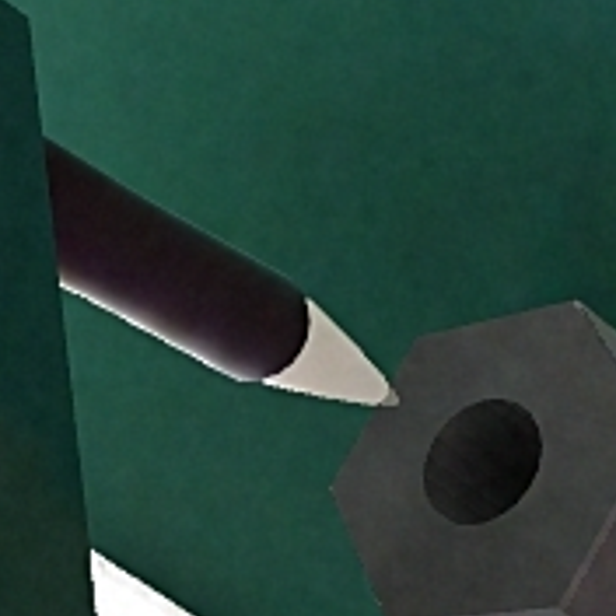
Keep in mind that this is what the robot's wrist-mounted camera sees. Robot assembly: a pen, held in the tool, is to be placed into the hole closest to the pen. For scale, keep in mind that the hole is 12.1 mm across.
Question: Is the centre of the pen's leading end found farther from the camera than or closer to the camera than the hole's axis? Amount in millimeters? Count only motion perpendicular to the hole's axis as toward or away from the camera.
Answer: 0 mm
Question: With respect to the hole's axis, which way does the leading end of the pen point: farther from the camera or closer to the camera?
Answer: farther
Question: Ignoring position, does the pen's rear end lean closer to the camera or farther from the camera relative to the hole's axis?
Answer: closer
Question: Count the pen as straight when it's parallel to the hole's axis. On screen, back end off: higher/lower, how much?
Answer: Lower, 4°
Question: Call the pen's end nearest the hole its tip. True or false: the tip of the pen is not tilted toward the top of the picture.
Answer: False
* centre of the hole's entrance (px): (481, 461)
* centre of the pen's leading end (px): (395, 401)
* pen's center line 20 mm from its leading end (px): (265, 329)
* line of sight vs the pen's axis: 34°
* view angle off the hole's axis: 44°
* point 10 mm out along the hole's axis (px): (411, 410)
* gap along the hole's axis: 12 mm
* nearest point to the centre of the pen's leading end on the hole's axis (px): (395, 399)
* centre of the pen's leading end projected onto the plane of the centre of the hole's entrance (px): (481, 463)
